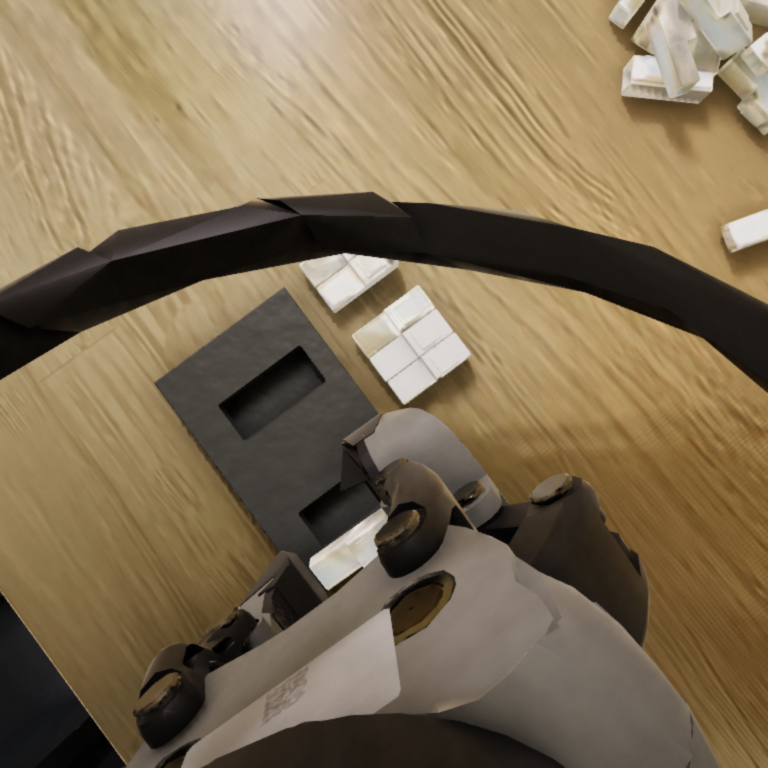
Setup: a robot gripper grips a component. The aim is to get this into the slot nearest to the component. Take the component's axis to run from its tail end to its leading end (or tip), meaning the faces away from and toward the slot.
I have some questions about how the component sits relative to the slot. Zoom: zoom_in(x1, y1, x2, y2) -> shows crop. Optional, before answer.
zoom_in(180, 370, 470, 660)
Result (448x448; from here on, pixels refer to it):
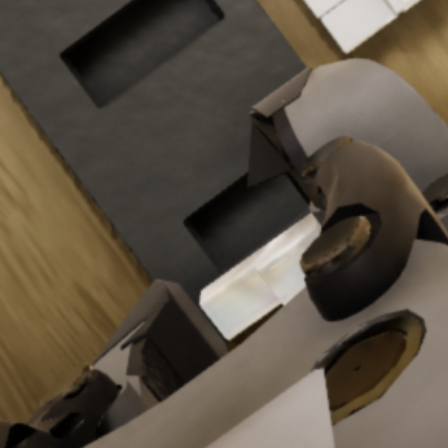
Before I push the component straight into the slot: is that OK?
Not yet. Swing the component's tail end 3 deg left and 10 deg toward the top of the picture, pivoting on its leading end. Move the component 1.15 cm toward the top of the picture. Then push it straight in.
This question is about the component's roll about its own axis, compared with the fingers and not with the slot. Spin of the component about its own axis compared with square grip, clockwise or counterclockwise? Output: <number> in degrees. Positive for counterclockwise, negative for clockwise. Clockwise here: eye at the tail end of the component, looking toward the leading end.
-1
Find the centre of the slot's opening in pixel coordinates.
(265, 201)
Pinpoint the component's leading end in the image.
(270, 269)
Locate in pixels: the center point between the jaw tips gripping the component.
(272, 271)
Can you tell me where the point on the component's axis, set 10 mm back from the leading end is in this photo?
(272, 290)
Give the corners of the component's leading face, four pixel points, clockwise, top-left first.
(199, 290), (313, 210), (341, 247), (228, 327)
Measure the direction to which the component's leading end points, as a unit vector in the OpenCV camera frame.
[-0.07, -0.14, 0.99]
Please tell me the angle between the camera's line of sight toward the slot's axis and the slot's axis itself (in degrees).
9
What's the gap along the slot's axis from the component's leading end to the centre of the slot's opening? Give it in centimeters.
Unclear from nearly end-on: about 0.00 to 1.60 cm. A look from the side would settle it.
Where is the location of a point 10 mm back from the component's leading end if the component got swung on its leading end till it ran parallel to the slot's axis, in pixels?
(269, 281)
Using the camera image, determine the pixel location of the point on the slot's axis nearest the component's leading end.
(264, 206)
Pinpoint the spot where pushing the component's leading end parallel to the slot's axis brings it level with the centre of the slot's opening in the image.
(271, 262)
